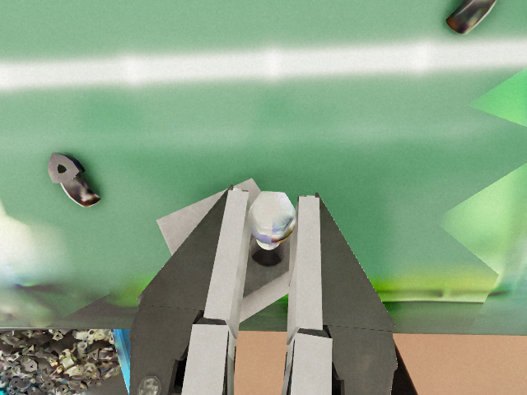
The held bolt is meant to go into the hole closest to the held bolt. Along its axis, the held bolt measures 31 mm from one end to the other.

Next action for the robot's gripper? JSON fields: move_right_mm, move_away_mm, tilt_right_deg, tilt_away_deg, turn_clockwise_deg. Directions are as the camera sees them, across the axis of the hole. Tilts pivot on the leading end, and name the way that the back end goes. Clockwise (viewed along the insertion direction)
{"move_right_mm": 0.4, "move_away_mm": 0.3, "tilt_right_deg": 0, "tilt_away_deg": 10, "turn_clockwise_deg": 0}
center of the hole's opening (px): (268, 248)
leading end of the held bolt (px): (268, 238)
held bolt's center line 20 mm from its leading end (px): (270, 221)
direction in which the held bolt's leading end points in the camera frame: [-0.02, 0.40, 0.92]
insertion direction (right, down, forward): [-0.05, 0.55, 0.83]
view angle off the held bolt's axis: 16 degrees
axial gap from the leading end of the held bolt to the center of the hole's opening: 11 mm
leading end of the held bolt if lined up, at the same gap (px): (269, 237)
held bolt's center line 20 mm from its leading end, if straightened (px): (272, 211)
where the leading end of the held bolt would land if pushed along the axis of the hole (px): (267, 249)
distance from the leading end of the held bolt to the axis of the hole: 0 mm
